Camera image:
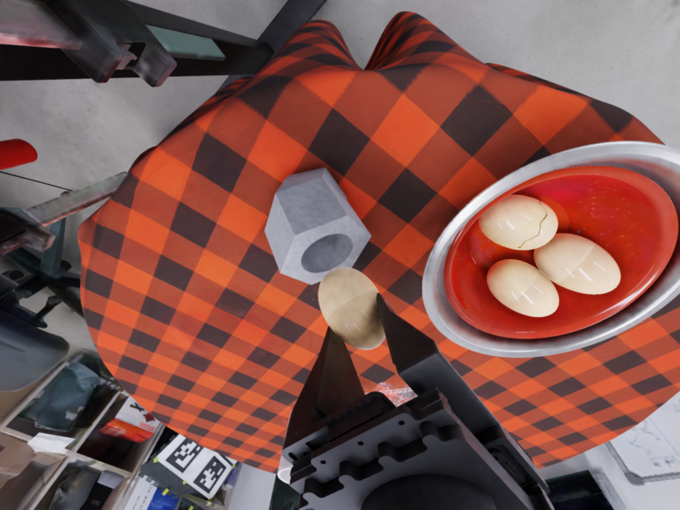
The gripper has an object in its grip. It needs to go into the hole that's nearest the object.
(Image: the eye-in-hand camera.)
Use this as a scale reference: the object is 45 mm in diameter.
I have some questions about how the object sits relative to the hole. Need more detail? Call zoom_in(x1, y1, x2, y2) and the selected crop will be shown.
zoom_in(260, 200, 440, 380)
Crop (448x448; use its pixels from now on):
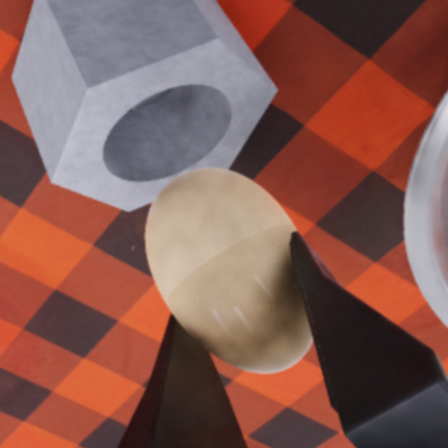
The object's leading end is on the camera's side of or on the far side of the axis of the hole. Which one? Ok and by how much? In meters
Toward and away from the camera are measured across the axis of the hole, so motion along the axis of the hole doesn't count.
0.0004 m to the far side
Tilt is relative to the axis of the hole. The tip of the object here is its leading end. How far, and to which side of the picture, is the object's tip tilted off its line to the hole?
4.2° to the left
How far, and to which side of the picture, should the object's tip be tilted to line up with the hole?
4.2° to the right
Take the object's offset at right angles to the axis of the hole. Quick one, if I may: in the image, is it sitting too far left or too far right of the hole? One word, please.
left
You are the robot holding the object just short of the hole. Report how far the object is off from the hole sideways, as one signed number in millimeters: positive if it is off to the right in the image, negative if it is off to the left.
-4.1 mm
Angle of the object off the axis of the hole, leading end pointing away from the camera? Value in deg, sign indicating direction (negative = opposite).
-13.6
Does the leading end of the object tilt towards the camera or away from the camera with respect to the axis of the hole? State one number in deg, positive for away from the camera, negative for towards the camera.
-13.6
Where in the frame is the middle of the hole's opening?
[169, 136]
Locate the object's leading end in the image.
[177, 179]
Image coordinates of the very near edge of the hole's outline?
[149, 96]
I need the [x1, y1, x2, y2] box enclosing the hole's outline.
[102, 84, 231, 181]
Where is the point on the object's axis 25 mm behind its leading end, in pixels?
[218, 246]
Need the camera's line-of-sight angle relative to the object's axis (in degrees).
72.1
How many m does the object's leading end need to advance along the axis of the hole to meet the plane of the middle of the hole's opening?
0.0162 m
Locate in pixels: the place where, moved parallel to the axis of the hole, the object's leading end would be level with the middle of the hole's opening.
[158, 142]
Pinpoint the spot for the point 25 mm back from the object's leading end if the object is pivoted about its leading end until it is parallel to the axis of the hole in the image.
[210, 243]
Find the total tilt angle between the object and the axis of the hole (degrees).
14.2
